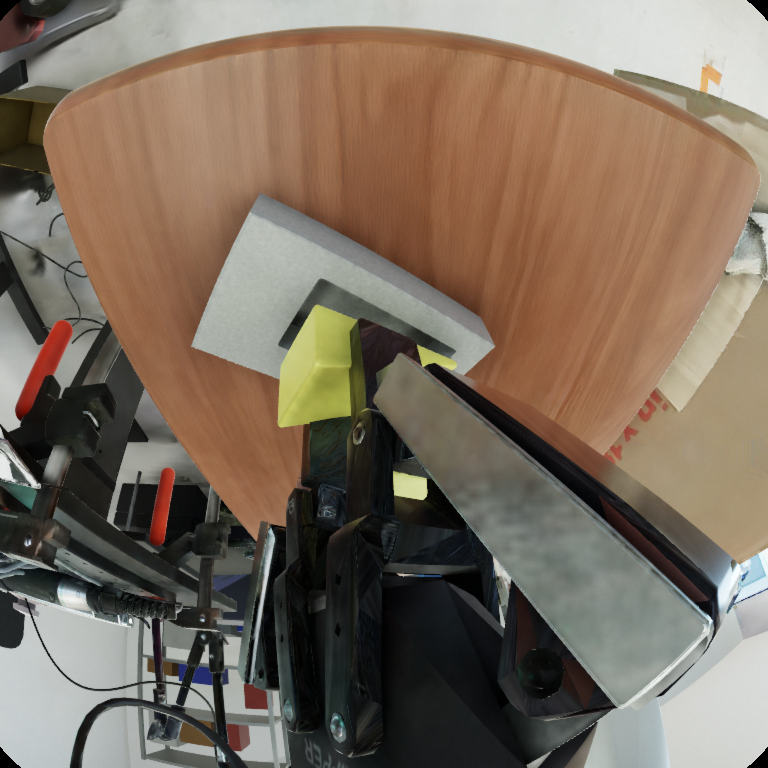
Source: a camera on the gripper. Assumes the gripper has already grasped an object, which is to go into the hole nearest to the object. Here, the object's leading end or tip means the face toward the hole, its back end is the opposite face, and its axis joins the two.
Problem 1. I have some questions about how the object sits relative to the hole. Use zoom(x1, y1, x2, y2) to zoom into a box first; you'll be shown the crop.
zoom(220, 140, 560, 480)
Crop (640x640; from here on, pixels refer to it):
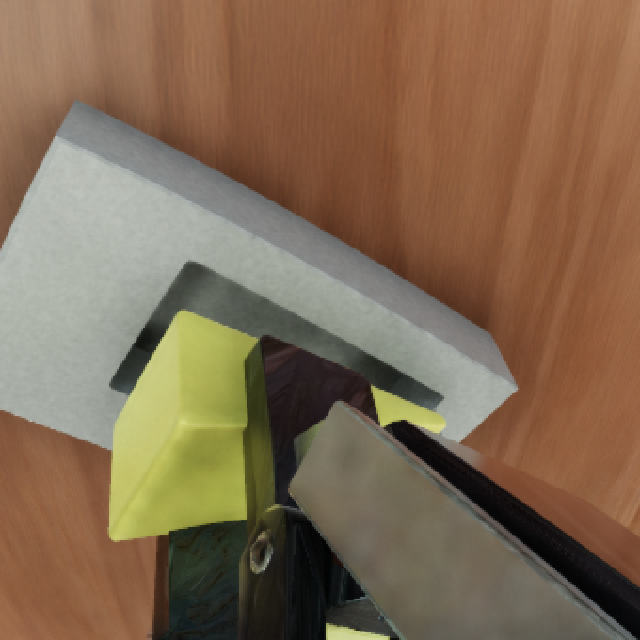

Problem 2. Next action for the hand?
Turn the object 3° clockwise, as seen from its back end. Then slide it straight in.

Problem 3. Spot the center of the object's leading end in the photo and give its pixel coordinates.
[286, 416]

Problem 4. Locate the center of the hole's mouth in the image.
[284, 388]

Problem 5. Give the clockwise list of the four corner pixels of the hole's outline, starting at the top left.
[188, 258], [449, 394], [354, 484], [106, 386]

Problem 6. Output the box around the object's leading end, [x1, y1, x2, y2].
[112, 305, 448, 496]

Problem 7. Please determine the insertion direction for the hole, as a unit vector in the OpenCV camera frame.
[-0.13, -0.73, 0.67]

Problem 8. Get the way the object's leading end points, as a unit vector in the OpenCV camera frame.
[-0.16, -0.75, 0.65]

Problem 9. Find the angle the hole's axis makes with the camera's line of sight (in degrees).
42°

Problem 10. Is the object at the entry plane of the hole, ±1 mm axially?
No

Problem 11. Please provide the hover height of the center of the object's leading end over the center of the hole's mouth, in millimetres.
9 mm

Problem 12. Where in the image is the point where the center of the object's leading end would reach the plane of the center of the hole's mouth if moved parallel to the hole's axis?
[282, 386]
